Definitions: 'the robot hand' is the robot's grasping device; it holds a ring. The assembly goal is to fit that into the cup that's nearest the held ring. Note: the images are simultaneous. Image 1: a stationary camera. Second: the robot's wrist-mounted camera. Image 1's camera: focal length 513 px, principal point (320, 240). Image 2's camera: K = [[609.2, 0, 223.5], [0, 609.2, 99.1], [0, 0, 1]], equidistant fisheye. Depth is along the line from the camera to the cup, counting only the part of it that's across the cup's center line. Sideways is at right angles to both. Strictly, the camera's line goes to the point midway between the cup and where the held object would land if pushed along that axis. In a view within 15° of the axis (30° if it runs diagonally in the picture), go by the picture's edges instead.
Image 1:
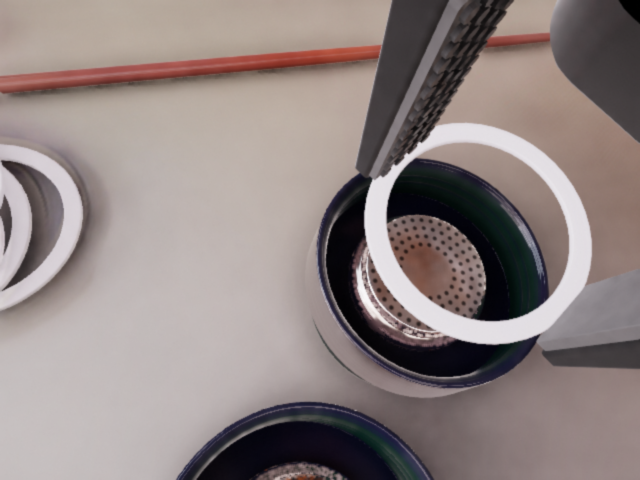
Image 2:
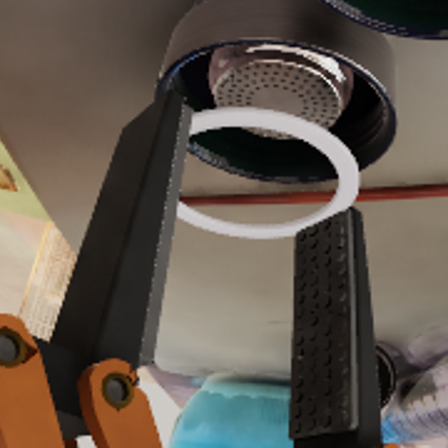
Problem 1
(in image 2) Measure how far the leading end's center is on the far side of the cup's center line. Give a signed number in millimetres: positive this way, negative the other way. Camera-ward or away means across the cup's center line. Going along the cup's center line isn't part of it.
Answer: +4
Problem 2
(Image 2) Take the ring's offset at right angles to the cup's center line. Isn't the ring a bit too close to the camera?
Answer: No
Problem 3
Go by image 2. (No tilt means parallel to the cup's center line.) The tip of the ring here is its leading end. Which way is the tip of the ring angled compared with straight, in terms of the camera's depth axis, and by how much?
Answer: Away from the camera, 5.8°
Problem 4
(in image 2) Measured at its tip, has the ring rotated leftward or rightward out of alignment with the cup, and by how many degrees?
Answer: Leftward, 3.6°
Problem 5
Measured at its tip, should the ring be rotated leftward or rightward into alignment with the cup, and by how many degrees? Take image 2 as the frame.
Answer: Rightward, 3.6°
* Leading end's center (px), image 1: (477, 227)
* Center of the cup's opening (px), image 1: (436, 262)
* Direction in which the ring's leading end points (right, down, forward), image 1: [-0.11, 0.32, 0.94]
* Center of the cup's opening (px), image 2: (273, 123)
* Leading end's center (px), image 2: (249, 178)
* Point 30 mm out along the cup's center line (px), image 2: (258, 221)
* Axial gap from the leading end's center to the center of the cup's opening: 16 mm
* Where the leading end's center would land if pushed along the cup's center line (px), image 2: (257, 129)
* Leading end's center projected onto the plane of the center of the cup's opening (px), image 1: (451, 251)
